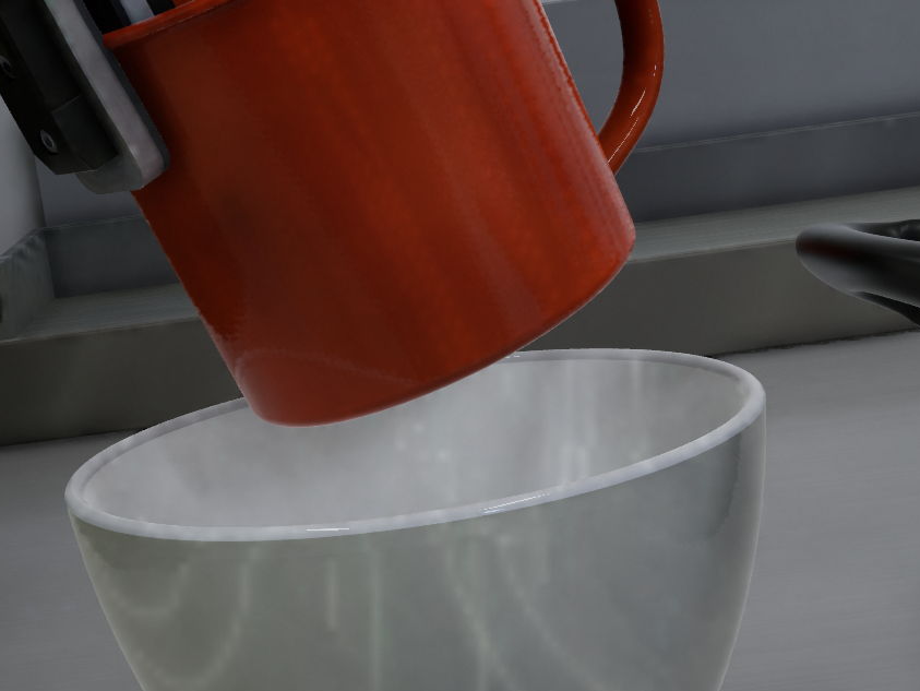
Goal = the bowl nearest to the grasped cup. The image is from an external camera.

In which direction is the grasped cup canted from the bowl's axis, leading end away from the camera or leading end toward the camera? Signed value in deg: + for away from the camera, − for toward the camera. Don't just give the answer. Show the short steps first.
If it were straight, the grasped cup would be seen about 79° from end-on
It's seen about 75° from end-on
Its tail end leans 79 - 75 = 4° toward the camera, so its leading end points away from the camera
=> +4
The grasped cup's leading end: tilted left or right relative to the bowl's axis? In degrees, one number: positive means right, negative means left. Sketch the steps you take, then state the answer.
Leading end at x=448, y=326
50 mm back along its center line: x=330, y=86
If it were straight, that would be at x=409, y=58
The difference has a component of 82.3 px left
At about 5.53 px/mm, that's 82.3 / 5.53 = 14.9 mm
Its tail end leans asin(14.9 / 50) = 17° that way, so its leading end points right
=> +17
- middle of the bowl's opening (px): x=414, y=430
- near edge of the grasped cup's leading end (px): x=464, y=383
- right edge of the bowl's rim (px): x=745, y=381
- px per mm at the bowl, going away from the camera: 1.2
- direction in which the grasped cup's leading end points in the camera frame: [0.42, 0.86, 0.30]
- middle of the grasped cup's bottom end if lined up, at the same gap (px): x=399, y=334
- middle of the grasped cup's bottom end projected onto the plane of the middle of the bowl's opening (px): x=462, y=422
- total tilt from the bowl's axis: 18°
